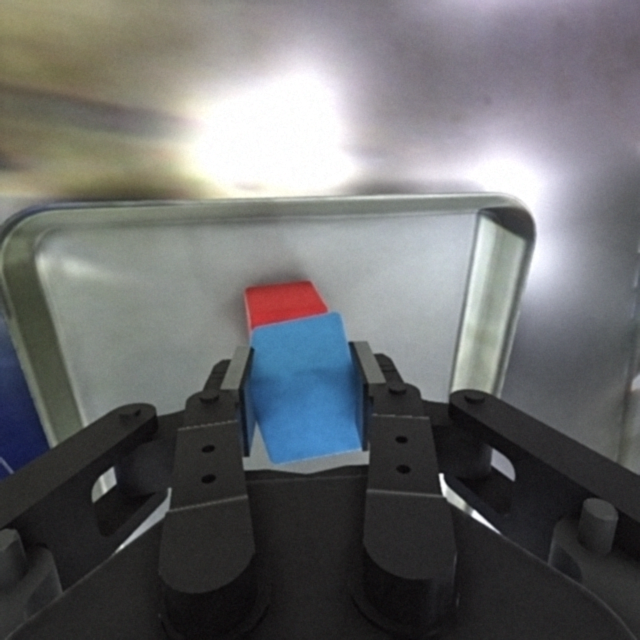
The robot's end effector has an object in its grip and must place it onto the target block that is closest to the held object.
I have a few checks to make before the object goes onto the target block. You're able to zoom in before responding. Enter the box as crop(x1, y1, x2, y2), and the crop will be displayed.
crop(150, 250, 390, 490)
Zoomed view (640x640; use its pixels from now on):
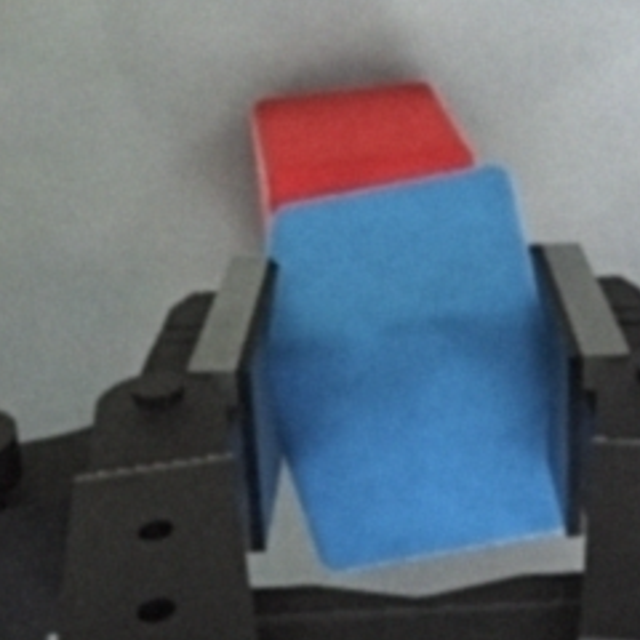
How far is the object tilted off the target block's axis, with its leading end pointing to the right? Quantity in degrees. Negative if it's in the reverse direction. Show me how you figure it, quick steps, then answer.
Leading end at [415, 289]
30 mm back along its center line: [421, 420]
If it were straight, that would be at [464, 412]
The difference has a component of 44.0 px to the left
At about 7.99 px/mm, that's 44.0 / 7.99 = 5.5 mm
Its tail end leans asin(5.5 / 30) = 11° that way, so its leading end points to the right
Answer: 11
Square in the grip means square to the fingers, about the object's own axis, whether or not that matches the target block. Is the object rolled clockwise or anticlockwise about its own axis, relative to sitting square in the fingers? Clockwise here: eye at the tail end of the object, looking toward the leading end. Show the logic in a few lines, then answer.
Across its leading end, its midline runs from [303, 311] to [527, 268]
Square in the fingers, that would run from [300, 294] to [528, 285]
So it's rolled about 10° anticlockwise
Answer: anticlockwise
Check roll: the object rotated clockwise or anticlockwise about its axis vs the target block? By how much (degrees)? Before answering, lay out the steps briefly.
Across its leading end, its midline runs from [303, 311] to [527, 268]
Matched to the target block, that would run from [300, 295] to [528, 284]
So it's rolled about 10° anticlockwise
Answer: anticlockwise, 10°
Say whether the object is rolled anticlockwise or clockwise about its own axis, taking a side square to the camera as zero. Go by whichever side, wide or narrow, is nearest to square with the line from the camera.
anticlockwise
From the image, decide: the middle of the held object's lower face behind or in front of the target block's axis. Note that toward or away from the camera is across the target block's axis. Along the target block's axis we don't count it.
in front
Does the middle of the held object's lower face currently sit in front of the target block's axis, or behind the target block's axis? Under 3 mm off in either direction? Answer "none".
in front
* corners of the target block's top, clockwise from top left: [271, 179], [475, 154], [478, 342], [291, 372]
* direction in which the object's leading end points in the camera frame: [-0.05, -0.47, 0.88]
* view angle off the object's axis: 33°
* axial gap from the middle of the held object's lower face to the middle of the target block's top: 30.8 mm
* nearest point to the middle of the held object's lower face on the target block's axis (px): [417, 365]
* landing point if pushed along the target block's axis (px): [377, 197]
